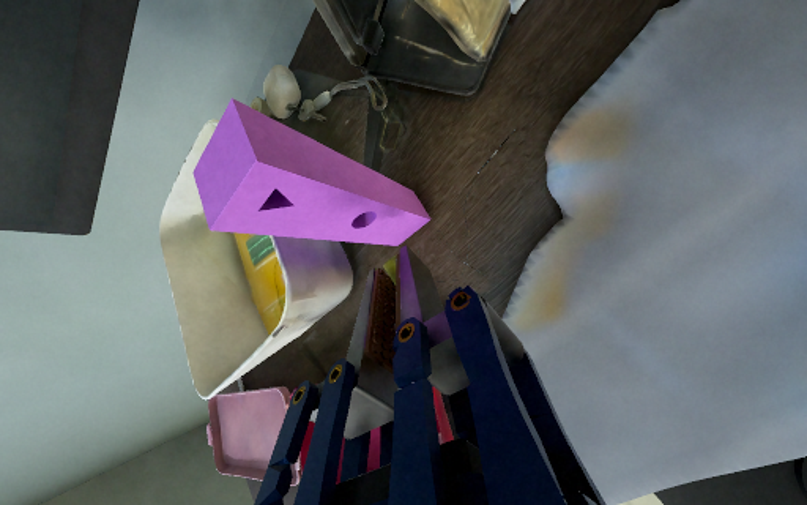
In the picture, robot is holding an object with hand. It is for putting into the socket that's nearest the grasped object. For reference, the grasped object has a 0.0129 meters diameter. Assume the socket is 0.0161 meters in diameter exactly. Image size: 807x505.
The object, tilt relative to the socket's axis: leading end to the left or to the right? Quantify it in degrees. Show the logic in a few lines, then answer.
Leading end at (391, 258)
10 mm back along its center line: (401, 273)
If it were straight, that would be at (400, 274)
The difference has a component of 1.6 px to the right
At about 1.82 px/mm, that's 1.6 / 1.82 = 0.9 mm
Its rear end leans asin(0.9 / 10) = 5° that way, so its leading end points to the left
So: left, 5 degrees
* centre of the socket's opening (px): (364, 220)
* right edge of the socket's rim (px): (376, 213)
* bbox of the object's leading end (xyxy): [382, 252, 401, 265]
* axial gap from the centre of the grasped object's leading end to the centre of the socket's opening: 28.9 mm
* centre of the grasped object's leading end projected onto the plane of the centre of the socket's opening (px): (369, 217)
